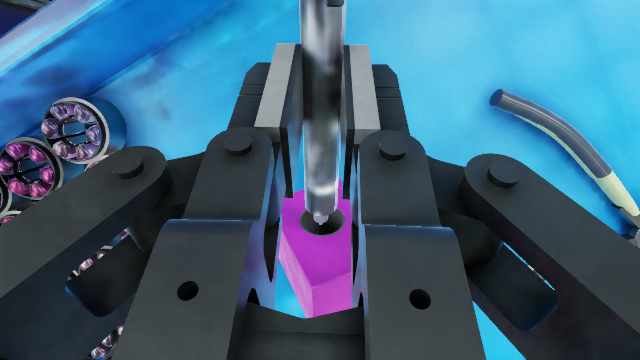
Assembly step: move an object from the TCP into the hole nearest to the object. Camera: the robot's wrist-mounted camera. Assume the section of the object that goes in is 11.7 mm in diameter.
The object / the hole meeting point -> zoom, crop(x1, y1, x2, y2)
crop(220, 120, 410, 310)
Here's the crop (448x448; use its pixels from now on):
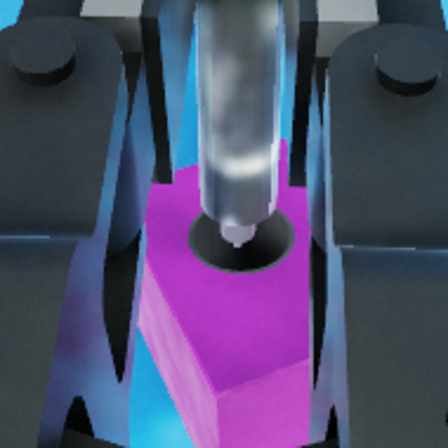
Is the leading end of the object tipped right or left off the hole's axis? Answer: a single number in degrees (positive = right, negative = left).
-1
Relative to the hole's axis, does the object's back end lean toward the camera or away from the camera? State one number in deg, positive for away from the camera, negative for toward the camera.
-1
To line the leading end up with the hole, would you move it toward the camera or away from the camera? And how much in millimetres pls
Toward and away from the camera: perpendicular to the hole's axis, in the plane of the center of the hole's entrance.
7.8 mm away
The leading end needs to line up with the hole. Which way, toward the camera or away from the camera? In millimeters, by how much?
7.8 mm away
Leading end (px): (237, 246)
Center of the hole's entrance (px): (241, 234)
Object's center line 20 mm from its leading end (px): (238, 150)
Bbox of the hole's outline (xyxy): [191, 201, 290, 270]
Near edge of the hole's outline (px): (241, 271)
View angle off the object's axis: 44°
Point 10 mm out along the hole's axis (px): (240, 190)
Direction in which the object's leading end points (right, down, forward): [0.00, 0.78, 0.63]
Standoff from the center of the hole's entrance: 5.0 mm
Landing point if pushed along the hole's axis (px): (238, 267)
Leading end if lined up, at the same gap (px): (241, 213)
